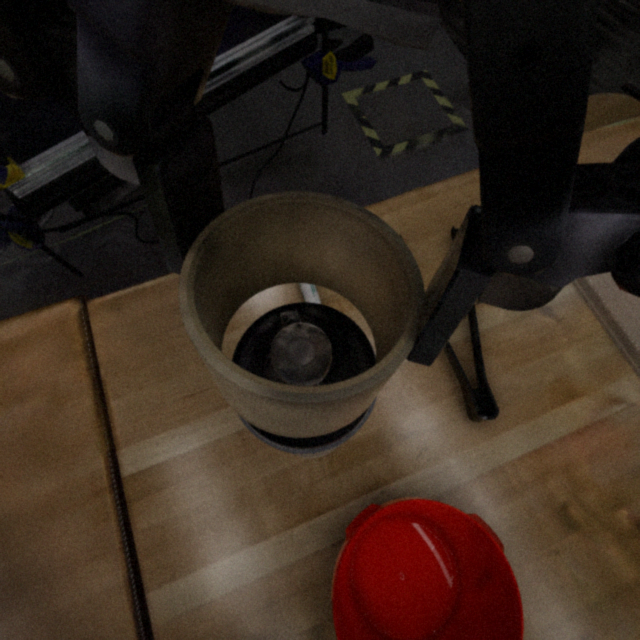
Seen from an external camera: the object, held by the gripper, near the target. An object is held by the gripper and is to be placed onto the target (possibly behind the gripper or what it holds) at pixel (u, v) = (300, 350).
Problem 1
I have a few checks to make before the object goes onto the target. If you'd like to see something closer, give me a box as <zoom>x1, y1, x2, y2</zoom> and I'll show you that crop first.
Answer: <zoom>180, 200, 440, 460</zoom>
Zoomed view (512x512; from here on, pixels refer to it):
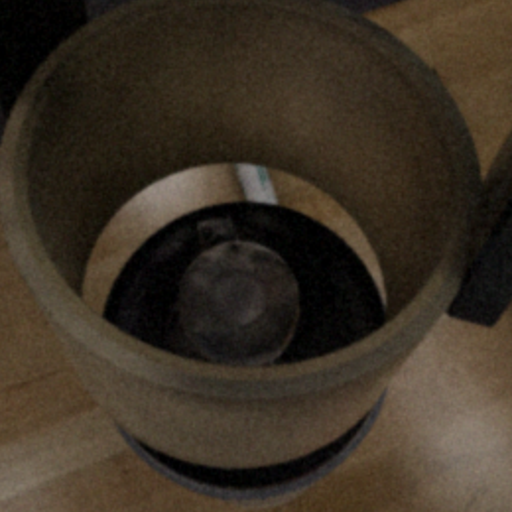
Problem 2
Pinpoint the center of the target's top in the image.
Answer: (237,295)
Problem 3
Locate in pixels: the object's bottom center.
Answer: (236,292)
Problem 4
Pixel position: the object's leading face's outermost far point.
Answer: (211,148)
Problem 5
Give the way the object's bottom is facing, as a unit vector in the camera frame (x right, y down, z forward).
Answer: [-0.08, 0.45, 0.89]
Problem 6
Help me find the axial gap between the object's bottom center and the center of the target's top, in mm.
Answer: 4.8 mm
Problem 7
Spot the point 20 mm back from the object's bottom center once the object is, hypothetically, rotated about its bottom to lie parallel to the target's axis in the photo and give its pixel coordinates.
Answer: (230,257)
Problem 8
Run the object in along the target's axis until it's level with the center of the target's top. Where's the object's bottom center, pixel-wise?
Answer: (237,299)
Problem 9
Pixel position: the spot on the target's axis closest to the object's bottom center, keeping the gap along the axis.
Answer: (236,288)
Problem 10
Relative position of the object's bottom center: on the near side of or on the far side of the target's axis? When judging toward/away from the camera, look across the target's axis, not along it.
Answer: near side
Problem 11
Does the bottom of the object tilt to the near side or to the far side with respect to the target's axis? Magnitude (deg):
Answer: near side, 5°
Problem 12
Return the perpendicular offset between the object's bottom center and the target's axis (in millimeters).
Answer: 0.7 mm
